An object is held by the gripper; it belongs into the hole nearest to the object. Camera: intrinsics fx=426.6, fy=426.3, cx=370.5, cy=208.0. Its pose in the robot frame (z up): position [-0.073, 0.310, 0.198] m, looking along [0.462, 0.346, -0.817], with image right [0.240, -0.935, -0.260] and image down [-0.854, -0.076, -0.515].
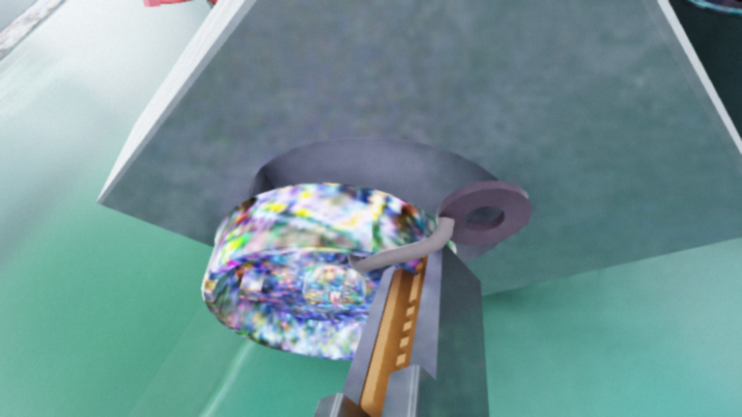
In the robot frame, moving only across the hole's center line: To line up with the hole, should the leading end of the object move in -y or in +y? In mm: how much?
-y, 15.5 mm

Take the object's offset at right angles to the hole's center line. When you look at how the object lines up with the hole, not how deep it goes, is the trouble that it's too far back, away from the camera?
Yes

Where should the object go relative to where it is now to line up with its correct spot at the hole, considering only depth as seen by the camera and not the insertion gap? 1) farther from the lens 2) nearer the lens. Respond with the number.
2

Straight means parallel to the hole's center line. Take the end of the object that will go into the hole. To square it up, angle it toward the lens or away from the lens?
Toward the lens

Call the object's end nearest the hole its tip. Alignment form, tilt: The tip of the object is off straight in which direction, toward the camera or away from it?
The tip is off straight by 9° away from the camera.

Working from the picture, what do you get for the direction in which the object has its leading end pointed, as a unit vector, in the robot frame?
[0.96, 0.23, -0.13]

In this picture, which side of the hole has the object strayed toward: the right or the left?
It has strayed toward the left.

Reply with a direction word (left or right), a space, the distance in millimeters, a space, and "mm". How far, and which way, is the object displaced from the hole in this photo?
left 11.4 mm

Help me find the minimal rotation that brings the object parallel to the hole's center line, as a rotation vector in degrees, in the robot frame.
[1, -7, -4]

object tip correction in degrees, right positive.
2

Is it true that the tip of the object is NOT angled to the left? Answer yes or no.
no

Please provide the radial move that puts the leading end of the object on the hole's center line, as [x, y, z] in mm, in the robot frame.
[2.5, -15.5, 10.1]
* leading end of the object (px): (338, 257)
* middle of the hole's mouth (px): (379, 221)
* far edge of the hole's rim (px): (369, 270)
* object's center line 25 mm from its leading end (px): (329, 331)
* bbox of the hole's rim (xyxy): [249, 136, 513, 271]
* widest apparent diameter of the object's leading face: 233 px
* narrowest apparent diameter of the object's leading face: 127 px
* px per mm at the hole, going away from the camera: 1.6
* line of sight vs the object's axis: 58°
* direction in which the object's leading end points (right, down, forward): [0.05, -0.77, 0.63]
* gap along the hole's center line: 6.4 mm
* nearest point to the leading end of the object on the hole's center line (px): (377, 240)
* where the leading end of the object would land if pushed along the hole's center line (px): (340, 239)
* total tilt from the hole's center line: 9°
